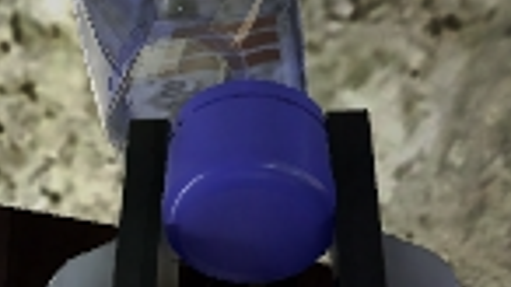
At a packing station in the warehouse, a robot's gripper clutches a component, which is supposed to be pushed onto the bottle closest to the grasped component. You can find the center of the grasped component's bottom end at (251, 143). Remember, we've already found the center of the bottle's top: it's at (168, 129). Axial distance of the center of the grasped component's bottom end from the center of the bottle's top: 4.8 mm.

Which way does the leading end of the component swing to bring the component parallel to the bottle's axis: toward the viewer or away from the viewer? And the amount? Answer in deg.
Away, 15.3°

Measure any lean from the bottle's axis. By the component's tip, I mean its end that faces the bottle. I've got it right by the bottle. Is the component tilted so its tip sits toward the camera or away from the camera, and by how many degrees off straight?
Tip toward the camera, 15.3°

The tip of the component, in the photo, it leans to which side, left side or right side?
left

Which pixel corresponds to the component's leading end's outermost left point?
(169, 134)

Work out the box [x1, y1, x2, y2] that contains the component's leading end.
[169, 79, 332, 200]

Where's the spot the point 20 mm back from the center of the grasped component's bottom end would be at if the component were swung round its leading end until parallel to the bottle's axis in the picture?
(249, 197)

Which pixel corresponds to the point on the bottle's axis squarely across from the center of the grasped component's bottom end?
(165, 140)

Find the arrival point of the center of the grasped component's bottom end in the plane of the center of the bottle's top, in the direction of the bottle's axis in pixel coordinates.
(251, 133)

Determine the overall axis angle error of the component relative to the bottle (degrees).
15.6°
